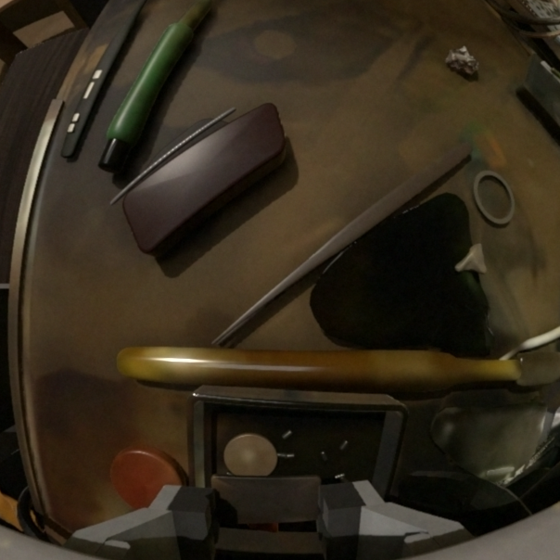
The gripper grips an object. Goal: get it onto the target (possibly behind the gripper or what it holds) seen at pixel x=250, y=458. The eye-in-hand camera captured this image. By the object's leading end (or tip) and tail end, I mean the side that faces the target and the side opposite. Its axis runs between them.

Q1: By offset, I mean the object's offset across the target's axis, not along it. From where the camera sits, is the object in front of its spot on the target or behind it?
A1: in front
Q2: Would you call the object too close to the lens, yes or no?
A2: Yes
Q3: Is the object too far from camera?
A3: No
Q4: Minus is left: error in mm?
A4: 6.3 mm
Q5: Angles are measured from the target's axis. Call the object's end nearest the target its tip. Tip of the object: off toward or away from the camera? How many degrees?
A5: Away, 8°
